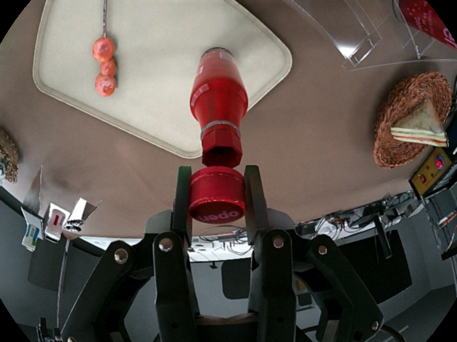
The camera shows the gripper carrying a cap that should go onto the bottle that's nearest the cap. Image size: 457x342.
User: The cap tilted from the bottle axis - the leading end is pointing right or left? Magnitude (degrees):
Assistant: right, 1°

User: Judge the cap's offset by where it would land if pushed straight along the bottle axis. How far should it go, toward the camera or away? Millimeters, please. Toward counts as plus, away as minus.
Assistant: +2.0 mm

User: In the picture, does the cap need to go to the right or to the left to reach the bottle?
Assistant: It needs to go to the right.

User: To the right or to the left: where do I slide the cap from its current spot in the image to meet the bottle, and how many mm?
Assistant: To the right, 3.2 mm

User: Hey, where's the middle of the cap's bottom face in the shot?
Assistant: [217, 184]

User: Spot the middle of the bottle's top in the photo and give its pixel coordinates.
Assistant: [221, 158]

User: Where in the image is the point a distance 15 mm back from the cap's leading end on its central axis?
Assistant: [217, 209]

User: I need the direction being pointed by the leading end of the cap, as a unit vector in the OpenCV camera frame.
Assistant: [-0.05, -0.77, 0.64]

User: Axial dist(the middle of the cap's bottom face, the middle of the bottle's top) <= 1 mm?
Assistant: no

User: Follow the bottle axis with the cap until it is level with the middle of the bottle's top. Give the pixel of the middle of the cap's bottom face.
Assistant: [216, 161]
